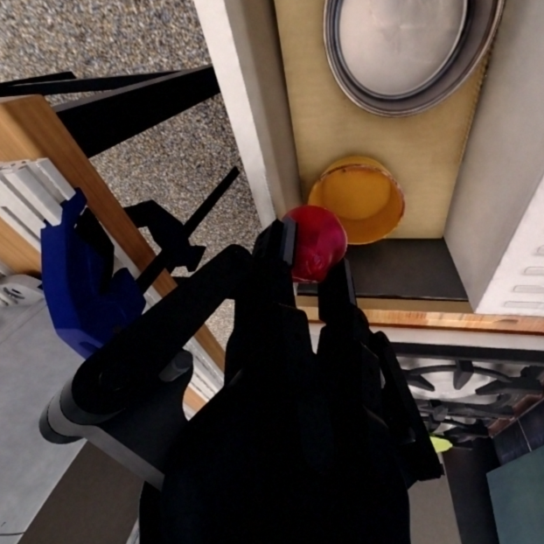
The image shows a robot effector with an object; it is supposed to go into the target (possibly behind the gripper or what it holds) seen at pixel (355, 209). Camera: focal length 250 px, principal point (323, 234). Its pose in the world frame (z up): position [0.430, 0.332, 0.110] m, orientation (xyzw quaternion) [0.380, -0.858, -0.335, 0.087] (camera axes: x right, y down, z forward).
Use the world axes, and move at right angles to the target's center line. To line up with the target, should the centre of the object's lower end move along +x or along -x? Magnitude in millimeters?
-x, 32 mm
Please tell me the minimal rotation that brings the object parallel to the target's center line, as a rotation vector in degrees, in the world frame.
[-4, -4, 0]
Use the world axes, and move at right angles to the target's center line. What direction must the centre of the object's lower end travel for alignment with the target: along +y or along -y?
-y
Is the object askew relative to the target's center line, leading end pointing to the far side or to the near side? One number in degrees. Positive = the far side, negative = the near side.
5
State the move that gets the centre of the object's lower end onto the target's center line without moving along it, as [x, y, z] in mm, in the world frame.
[-31.8, -11.0, 0.0]
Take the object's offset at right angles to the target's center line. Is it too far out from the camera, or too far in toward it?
Too far in toward the camera, 13 mm.
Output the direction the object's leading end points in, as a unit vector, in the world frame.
[-0.06, 0.06, -1.00]
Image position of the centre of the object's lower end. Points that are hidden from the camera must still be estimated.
(311, 232)
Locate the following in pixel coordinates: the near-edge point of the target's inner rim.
(362, 166)
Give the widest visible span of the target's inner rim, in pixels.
92 px
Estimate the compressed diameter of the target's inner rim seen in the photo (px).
76 px
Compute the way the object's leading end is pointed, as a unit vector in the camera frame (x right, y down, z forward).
[0.11, -0.57, 0.82]
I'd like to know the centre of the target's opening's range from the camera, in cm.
21.8 cm
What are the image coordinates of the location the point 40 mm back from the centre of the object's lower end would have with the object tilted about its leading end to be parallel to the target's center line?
(301, 278)
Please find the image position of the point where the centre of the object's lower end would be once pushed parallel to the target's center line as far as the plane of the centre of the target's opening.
(320, 192)
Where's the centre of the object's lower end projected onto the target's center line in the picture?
(354, 251)
